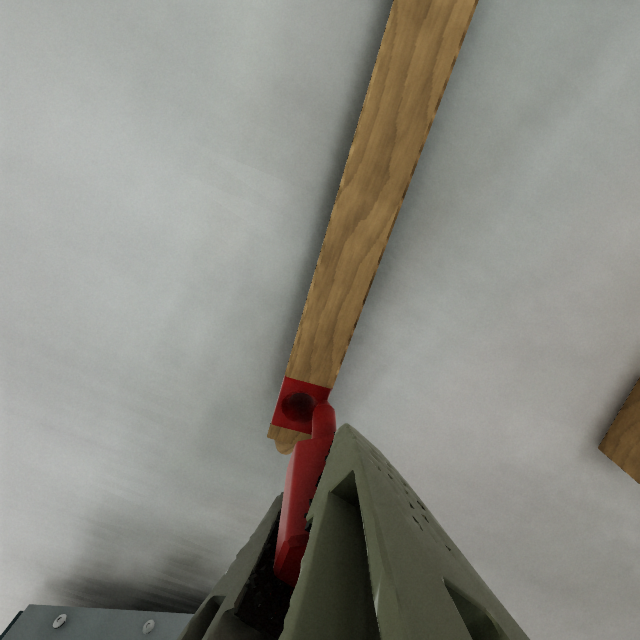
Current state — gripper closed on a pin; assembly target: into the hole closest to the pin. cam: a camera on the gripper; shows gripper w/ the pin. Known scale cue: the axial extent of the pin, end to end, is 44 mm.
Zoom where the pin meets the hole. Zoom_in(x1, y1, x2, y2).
zoom_in(250, 350, 390, 490)
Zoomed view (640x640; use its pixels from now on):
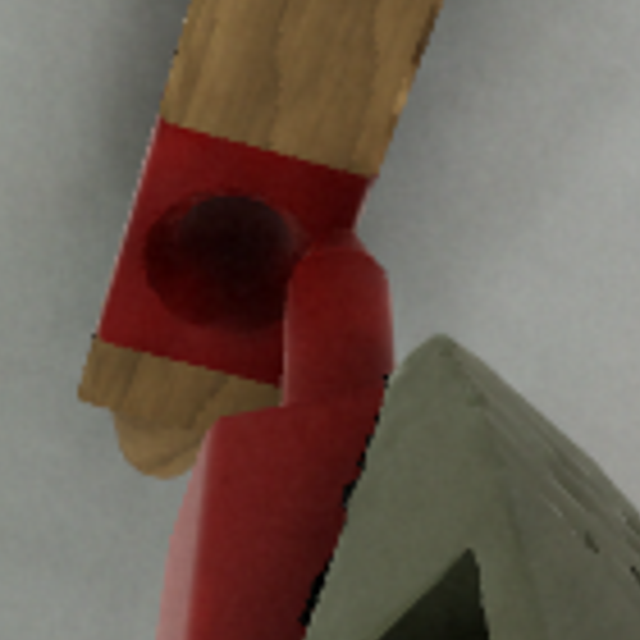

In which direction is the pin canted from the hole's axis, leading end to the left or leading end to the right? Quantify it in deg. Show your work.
Leading end at (338, 243)
20 mm back along its center line: (341, 475)
If it were straight, that would be at (331, 477)
The difference has a component of 9.6 px to the right
At about 18.0 px/mm, that's 9.6 / 18.0 = 0.5 mm
Its rear end leans asin(0.5 / 20) = 1° that way, so its leading end points to the left
=> 1 degree left

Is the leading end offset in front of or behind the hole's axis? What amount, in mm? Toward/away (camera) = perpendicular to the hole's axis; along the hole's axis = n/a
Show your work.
Leading end at (338, 243), hole at (231, 262)
Gap along the axis ≈ 0.5 mm
Pushed straight in, it lands at (338, 239)
Its miss has a component of 32.5 px toward the viewer
Scale that way ≈ 11.42 px/mm
Offset = 32.5 / 11.42 = 2.8 mm
=> 2.8 mm in front

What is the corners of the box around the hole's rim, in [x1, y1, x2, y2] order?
[151, 196, 310, 325]

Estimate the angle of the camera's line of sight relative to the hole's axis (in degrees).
39

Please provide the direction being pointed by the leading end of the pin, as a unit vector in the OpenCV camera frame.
[0.00, -0.35, 0.94]

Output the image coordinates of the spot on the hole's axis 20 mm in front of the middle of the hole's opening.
(195, 495)
